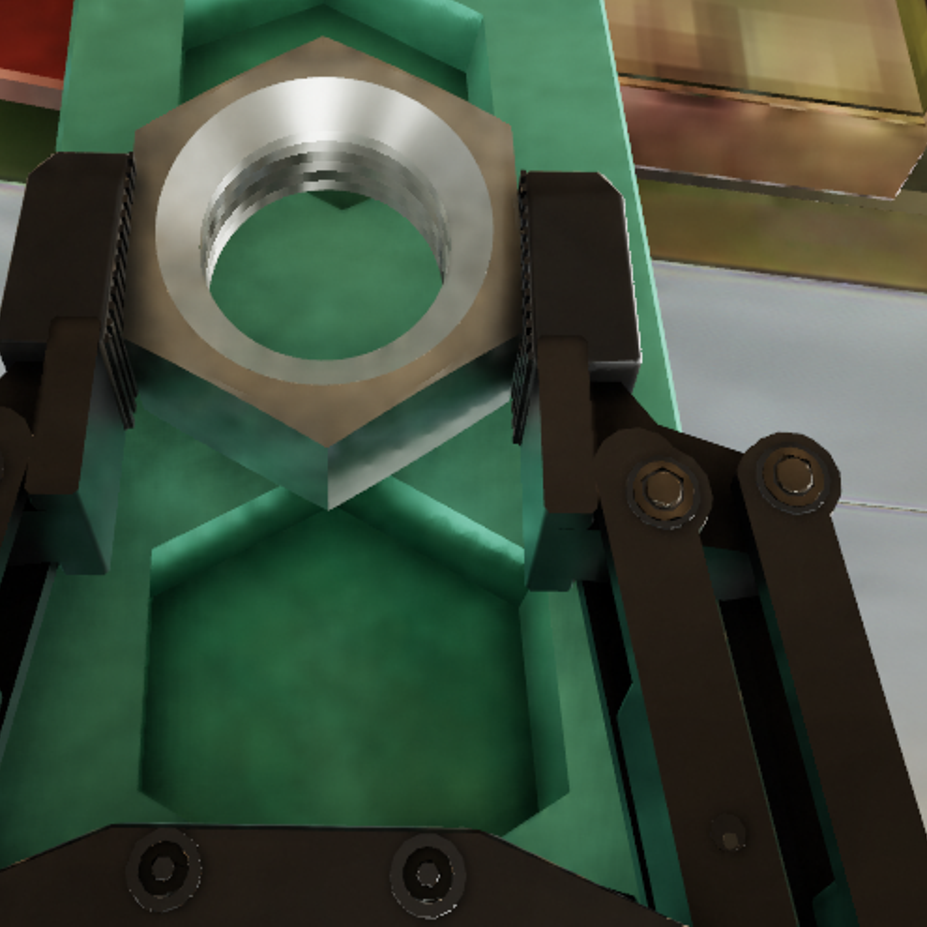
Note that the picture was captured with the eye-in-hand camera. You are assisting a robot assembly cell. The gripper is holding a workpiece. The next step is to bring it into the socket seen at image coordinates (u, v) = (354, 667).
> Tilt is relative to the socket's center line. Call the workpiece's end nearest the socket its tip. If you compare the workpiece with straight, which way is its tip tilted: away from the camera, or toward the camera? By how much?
Away from the camera, 12.3 degrees
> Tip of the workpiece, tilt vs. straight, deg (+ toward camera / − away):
-12.3°
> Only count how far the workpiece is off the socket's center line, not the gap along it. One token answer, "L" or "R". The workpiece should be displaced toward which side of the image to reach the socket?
R
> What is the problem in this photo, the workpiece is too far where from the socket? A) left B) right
A
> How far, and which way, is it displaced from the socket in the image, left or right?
12 mm left
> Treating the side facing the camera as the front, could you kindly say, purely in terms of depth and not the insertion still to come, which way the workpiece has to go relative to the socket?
Toward the front
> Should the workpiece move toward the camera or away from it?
toward
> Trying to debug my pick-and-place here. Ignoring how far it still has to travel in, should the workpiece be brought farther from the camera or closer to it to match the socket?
Closer
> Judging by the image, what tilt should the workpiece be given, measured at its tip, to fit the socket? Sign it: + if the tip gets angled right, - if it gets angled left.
-4.6°
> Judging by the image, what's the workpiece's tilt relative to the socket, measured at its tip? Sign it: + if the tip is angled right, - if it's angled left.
4.6°
